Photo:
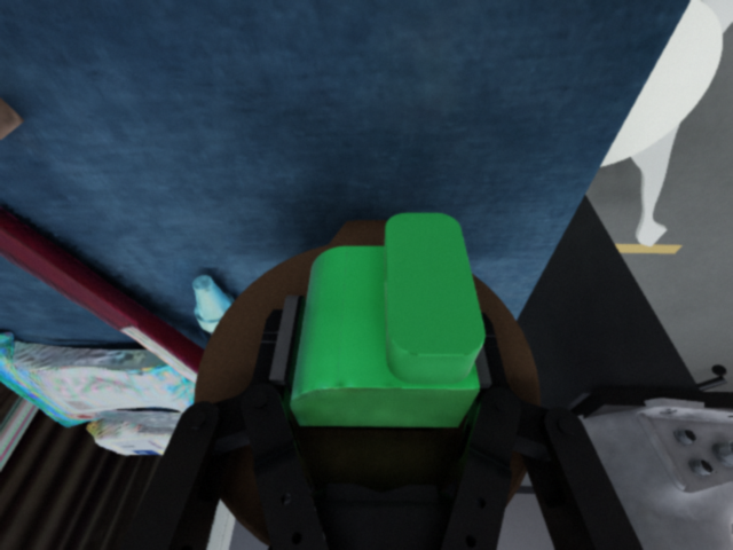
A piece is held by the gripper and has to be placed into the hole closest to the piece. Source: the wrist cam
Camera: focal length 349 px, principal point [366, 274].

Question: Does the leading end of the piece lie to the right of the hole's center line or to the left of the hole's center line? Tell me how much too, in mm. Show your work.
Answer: Leading end at [377, 354], hole at [365, 356]
Gap along the axis ≈ 2.1 mm
Pushed straight in, it lands at [377, 356]
Its miss has a component of 12.1 px right
Scale that way ≈ 2.23 px/mm
Offset = 12.1 / 2.23 = 5.4 mm
Answer: 5.4 mm right
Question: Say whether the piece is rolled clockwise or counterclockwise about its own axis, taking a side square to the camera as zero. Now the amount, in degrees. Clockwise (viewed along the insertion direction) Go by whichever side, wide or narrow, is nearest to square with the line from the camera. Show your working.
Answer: Across its leading end, its midline runs from [308, 354] to [447, 355]
Square to the camera, that would run from [309, 352] to [447, 356]
So it's rolled about 1° counterclockwise
Answer: 1° counterclockwise
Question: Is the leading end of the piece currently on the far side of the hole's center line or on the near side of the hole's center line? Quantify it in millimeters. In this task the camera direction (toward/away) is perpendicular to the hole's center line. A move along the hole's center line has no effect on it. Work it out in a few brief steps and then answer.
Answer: Leading end at [377, 354], hole at [365, 356]
Gap along the axis ≈ 2.1 mm
Pushed straight in, it lands at [377, 356]
Its miss has a component of 0.5 px to the near side
Scale that way ≈ 2.05 px/mm
Offset = 0.5 / 2.05 = 0.2 mm
Answer: 0.2 mm to the near side
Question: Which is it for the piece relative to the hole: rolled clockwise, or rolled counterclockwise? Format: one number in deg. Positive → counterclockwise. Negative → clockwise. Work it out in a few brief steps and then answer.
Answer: Across its leading end, its midline runs from [308, 354] to [447, 355]
Matched to the hole, that would run from [308, 353] to [447, 355]
So it's rolled about 1° counterclockwise
Answer: 1
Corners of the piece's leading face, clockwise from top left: [316, 298], [439, 298], [458, 428], [299, 426]
